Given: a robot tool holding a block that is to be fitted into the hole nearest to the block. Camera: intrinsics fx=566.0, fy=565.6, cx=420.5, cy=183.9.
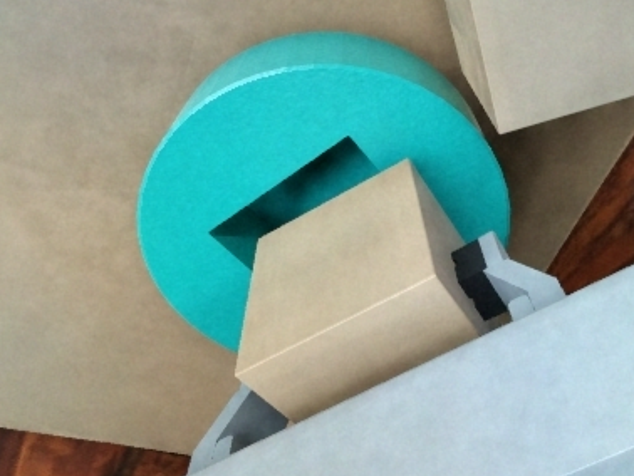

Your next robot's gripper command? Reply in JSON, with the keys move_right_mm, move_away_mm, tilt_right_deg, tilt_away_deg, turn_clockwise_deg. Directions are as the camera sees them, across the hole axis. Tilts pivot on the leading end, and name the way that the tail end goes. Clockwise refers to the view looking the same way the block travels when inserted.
{"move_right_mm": -15.6, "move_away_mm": -3.0, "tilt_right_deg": -1, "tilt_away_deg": -3, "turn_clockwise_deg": -5}
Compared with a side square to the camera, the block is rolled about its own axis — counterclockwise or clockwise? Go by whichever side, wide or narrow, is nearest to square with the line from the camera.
counterclockwise
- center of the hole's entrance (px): (332, 241)
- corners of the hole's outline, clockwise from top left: (207, 232), (348, 134), (447, 250), (318, 330)
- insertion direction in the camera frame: [-0.12, -0.49, 0.86]
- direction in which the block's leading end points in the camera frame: [-0.14, -0.54, 0.83]
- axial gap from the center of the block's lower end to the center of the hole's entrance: 4.0 mm
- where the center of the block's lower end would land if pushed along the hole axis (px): (374, 246)
